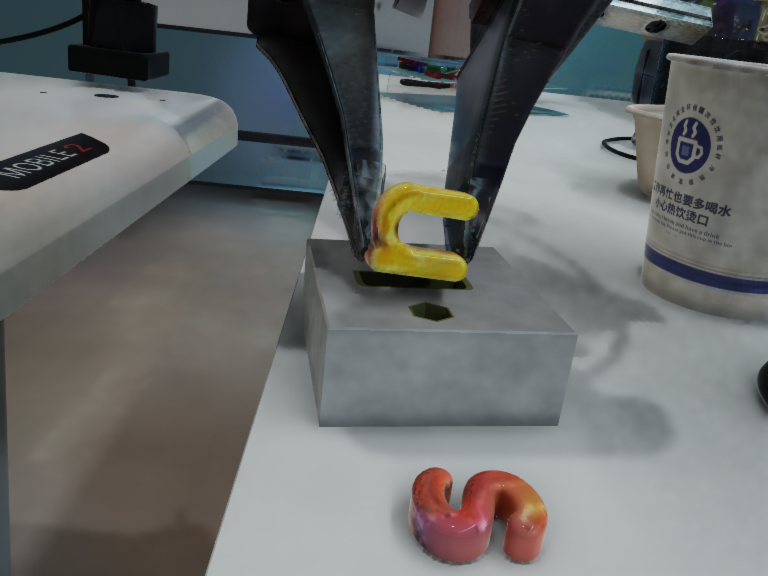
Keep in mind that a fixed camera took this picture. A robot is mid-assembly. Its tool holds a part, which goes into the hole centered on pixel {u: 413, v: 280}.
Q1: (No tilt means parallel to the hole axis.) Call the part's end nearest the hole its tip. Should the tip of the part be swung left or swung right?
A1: It should be swung right.

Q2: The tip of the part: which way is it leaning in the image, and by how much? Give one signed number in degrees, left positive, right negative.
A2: 3°

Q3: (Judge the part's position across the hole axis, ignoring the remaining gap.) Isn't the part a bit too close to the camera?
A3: Yes

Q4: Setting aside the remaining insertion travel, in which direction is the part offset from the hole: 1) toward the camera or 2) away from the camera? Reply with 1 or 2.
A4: 1

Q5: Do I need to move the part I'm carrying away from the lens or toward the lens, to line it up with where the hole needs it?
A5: I need to move it away from the lens.

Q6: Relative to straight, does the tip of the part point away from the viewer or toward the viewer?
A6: toward
